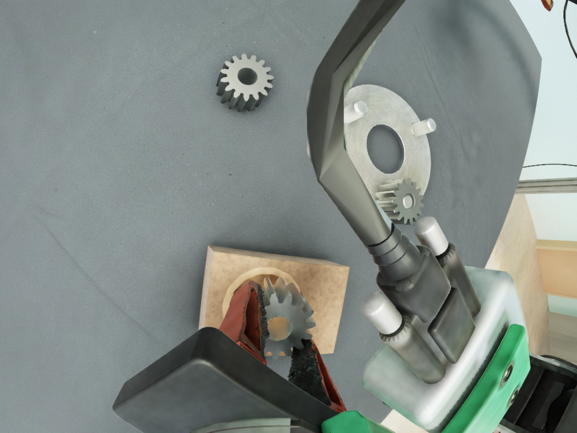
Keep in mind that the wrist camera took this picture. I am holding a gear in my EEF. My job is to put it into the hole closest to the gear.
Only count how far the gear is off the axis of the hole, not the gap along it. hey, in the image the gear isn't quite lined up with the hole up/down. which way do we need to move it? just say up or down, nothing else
down

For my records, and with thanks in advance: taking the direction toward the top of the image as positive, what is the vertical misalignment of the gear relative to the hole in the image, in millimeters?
+5.3 mm

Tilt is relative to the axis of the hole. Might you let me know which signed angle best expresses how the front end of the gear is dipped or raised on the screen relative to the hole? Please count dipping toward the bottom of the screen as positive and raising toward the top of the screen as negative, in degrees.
-9°

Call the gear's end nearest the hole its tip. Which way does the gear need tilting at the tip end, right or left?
Left

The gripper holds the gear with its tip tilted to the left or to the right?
The tip is tilted to the right.

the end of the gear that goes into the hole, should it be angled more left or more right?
left
